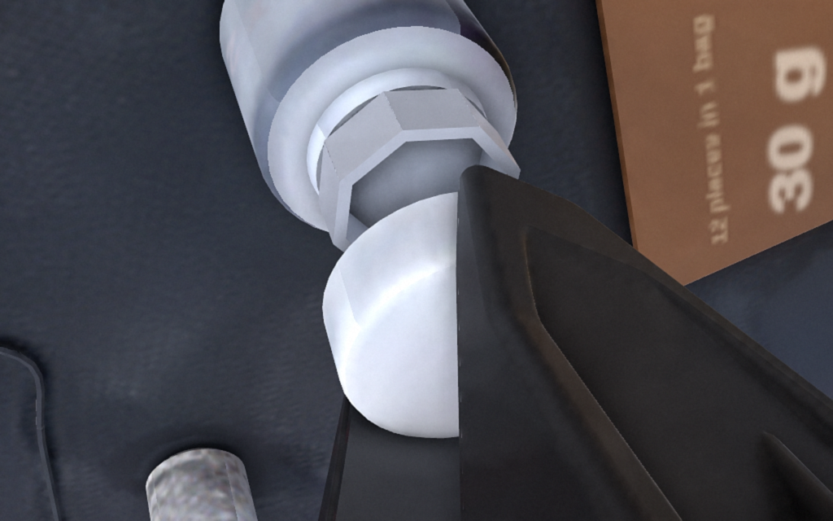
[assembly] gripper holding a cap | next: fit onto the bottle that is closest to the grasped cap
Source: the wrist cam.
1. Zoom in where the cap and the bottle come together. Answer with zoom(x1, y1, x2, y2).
zoom(230, 70, 650, 490)
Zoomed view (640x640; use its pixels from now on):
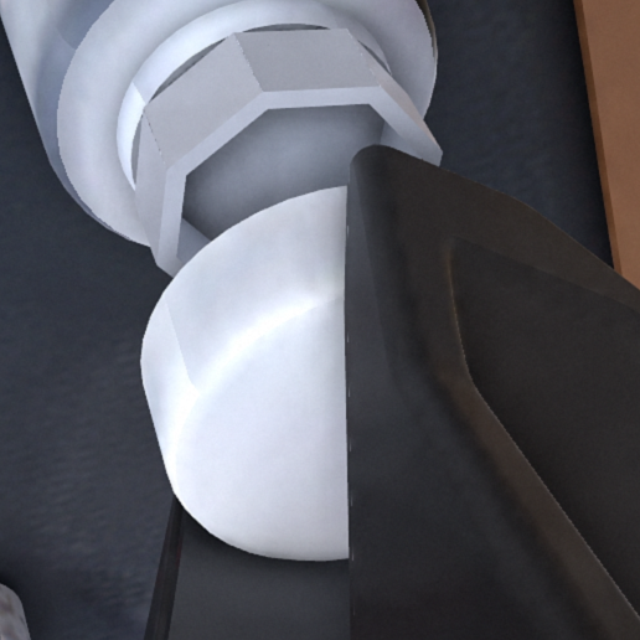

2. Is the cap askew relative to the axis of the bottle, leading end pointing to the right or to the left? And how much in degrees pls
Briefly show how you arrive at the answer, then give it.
Leading end at (328, 321)
10 mm back along its center line: (369, 425)
If it were straight, that would be at (375, 424)
The difference has a component of 6.3 px to the left
At about 15.3 px/mm, that's 6.3 / 15.3 = 0.4 mm
Its back end leans asin(0.4 / 10) = 2° that way, so its leading end points to the right
Answer: right, 2°

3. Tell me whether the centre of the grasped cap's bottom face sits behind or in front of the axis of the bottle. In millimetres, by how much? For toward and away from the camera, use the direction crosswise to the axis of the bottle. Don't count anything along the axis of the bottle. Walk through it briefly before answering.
Leading end at (328, 321), bottle at (299, 208)
Gap along the axis ≈ 7.7 mm
Pushed straight on, it lands at (296, 251)
Its miss has a component of 37.1 px away from the viewer
Scale that way ≈ 9.96 px/mm
Offset = 37.1 / 9.96 = 3.7 mm
Answer: behind, 3.7 mm

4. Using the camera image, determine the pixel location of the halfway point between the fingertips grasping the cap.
(356, 334)

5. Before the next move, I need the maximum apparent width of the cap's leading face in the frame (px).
386 px

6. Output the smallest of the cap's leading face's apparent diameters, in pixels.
263 px

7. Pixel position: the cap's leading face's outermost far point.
(380, 431)

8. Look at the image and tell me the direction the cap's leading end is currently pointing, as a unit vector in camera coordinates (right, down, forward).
[-0.25, -0.67, 0.70]
